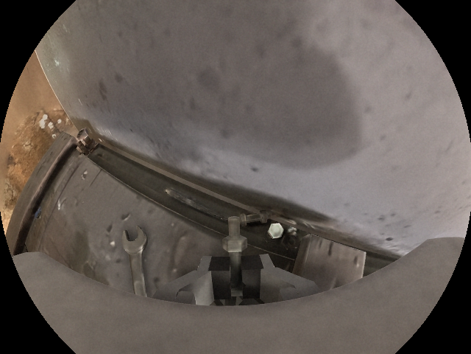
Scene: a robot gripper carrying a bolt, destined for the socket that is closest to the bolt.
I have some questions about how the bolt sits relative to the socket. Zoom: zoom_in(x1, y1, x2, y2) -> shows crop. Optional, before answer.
zoom_in(170, 210, 280, 320)
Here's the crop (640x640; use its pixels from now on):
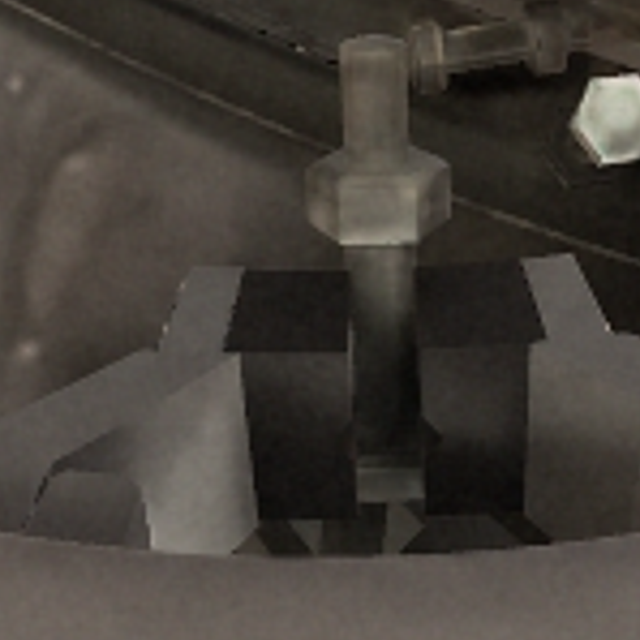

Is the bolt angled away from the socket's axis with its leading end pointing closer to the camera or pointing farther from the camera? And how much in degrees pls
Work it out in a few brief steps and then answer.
Leading end at (388, 472)
30 mm back along its center line: (378, 200)
If it were straight, that would be at (413, 201)
The difference has a component of 0.6 px closer to the camera
At about 3.87 px/mm, that's 0.6 / 3.87 = 0.2 mm
Its tail end leans asin(0.2 / 30) = 0° that way
Final answer: 0°

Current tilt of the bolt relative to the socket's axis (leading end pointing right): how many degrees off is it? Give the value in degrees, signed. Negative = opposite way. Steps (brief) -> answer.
Leading end at (388, 472)
30 mm back along its center line: (378, 200)
If it were straight, that would be at (413, 201)
The difference has a component of 35.1 px left
At about 11.49 px/mm, that's 35.1 / 11.49 = 3.1 mm
Its tail end leans asin(3.1 / 30) = 6° that way, so its leading end points right
Final answer: 6

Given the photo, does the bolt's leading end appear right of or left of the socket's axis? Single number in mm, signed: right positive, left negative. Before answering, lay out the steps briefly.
Leading end at (388, 472), socket at (354, 523)
Gap along the axis ≈ 4.4 mm
Pushed straight in, it lands at (385, 505)
Its miss has a component of 28.9 px right
Scale that way ≈ 10.34 px/mm
Offset = 28.9 / 10.34 = 2.8 mm
Final answer: 2.8

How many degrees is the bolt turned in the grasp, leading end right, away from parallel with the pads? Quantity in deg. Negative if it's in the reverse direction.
0

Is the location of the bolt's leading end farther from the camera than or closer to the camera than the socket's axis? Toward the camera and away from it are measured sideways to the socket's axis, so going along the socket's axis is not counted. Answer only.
Farther

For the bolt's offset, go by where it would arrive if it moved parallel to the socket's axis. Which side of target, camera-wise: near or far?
Far.

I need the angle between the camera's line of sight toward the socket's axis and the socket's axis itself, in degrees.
50°

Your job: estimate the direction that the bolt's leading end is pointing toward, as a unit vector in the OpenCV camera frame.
[0.03, 1.00, -0.06]

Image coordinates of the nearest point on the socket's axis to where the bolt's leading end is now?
(357, 490)
